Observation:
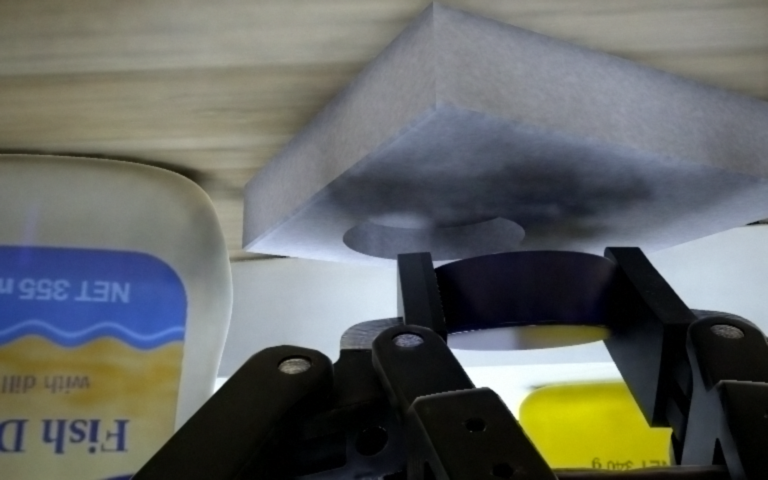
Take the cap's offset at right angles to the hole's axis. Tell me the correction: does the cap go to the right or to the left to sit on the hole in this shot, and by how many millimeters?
To the left, 18 millimeters
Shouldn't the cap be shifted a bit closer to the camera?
No
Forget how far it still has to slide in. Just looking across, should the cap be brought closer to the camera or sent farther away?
farther away
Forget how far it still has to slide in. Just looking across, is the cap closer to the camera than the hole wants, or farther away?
closer
